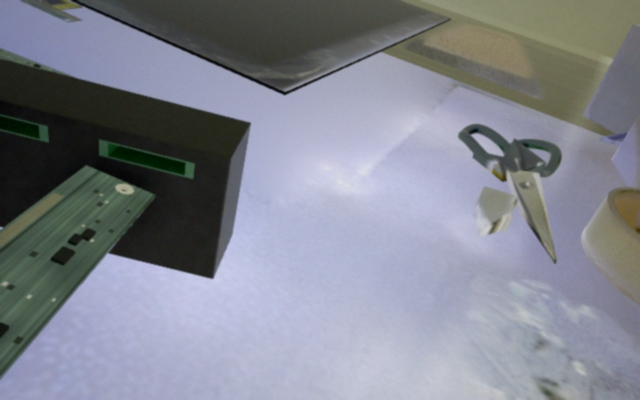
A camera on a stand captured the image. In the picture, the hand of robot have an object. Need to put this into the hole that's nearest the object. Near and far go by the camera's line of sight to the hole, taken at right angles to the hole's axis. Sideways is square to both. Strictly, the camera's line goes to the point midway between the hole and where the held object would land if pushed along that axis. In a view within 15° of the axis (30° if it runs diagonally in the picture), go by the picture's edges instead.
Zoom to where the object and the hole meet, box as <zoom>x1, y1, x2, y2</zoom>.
<zoom>0, 110, 290, 400</zoom>
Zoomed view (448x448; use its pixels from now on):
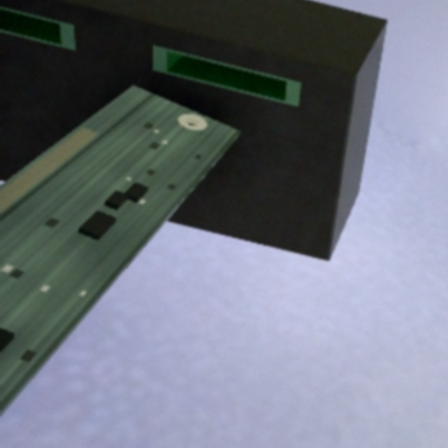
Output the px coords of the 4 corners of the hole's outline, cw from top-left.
[166, 51], [286, 81], [285, 101], [166, 71]
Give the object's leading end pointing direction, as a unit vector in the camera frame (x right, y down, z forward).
[0.06, -0.42, 0.90]
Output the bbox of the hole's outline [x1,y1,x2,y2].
[166, 51, 286, 101]
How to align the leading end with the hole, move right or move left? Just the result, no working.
Right
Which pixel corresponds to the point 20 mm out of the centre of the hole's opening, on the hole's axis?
[178, 131]
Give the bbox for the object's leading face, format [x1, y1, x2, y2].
[132, 85, 240, 135]
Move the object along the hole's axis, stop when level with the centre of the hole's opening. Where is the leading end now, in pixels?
[217, 75]
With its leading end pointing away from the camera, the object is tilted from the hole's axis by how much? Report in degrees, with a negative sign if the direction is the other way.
6.9
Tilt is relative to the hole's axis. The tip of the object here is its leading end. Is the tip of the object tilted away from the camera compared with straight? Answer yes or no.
yes
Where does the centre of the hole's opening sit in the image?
[226, 76]
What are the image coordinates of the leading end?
[186, 110]
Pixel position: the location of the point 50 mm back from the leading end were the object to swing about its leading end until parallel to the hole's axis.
[3, 318]
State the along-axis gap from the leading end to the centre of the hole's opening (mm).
13.2 mm
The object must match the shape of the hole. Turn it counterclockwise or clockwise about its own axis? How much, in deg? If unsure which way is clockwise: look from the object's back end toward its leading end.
Counterclockwise, 11.5°
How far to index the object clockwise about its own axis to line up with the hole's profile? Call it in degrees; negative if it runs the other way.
-11.5
